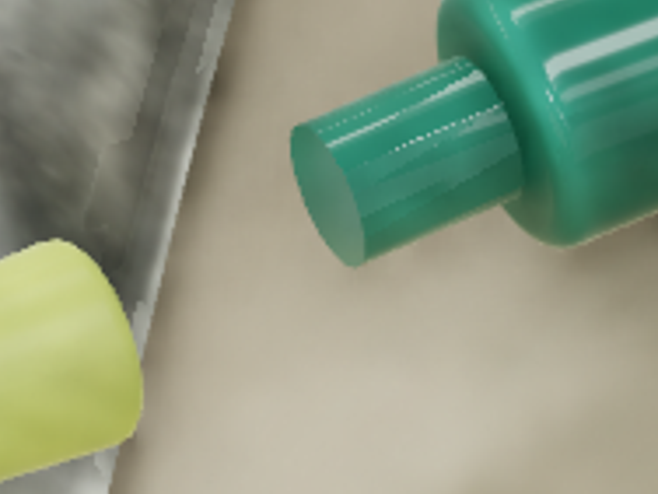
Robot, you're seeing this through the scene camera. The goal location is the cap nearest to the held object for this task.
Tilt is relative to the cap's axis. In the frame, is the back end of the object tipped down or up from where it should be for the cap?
up
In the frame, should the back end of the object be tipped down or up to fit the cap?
down
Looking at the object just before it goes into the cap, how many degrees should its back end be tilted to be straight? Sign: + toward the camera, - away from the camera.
-5°
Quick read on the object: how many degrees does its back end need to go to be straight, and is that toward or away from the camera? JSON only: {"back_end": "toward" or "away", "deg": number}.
{"back_end": "away", "deg": 5}
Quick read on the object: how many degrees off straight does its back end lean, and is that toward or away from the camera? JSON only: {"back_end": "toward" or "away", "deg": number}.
{"back_end": "toward", "deg": 5}
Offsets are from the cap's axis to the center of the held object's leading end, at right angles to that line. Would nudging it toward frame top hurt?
Yes
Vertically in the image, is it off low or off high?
High
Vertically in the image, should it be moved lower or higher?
Lower
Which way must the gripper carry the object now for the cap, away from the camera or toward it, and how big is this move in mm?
Away from the camera, 2.8 mm.
